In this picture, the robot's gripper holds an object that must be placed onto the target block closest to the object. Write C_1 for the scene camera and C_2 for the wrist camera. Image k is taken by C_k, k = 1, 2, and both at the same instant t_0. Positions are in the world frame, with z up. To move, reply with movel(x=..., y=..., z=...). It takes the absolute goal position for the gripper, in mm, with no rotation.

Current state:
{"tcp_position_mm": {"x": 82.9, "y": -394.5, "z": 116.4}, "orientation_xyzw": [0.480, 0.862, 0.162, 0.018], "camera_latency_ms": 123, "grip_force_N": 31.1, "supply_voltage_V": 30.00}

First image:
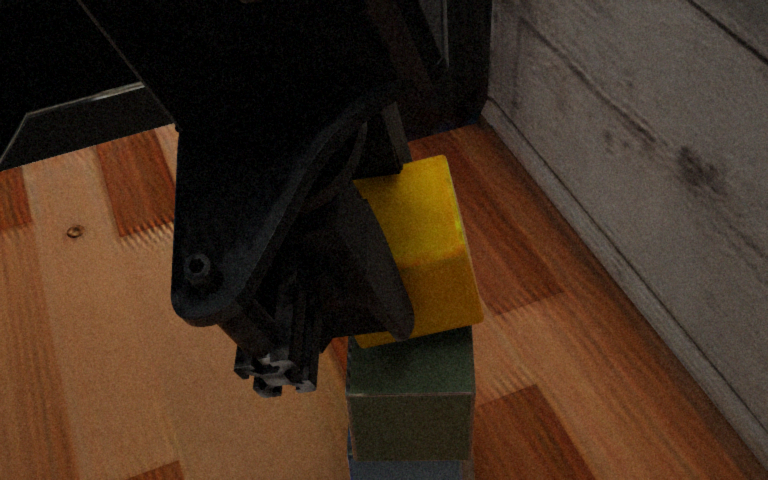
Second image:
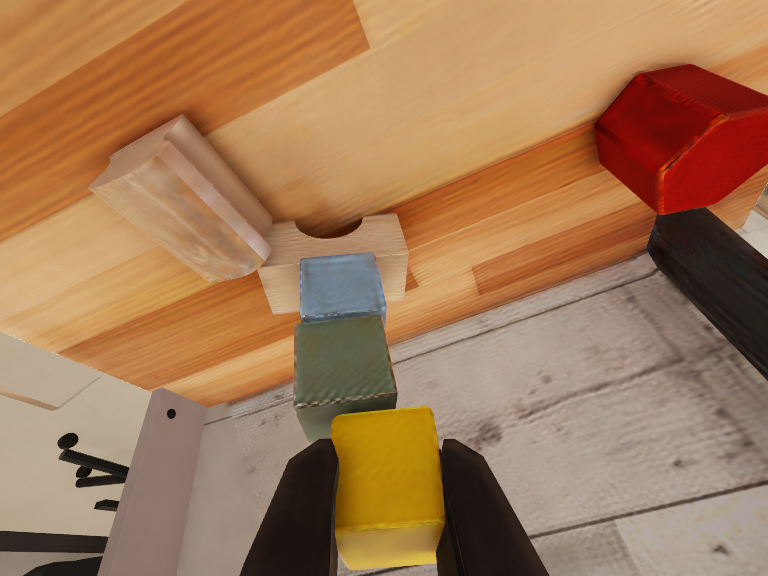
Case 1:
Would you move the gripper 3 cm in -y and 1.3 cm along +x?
movel(x=95.9, y=-424.5, z=116.4)
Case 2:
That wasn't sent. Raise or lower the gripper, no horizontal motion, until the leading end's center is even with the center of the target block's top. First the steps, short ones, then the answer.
Now at {"x": 82.9, "y": -394.5, "z": 116.4}
Move by {"x": 0.0, "y": 0.0, "z": -5.9}
x: 82.9 + 0.0 = 82.9
y: -394.5 + 0.0 = -394.5
z: 116.4 - 5.9 = 110.5
So: movel(x=82.9, y=-394.5, z=110.5)
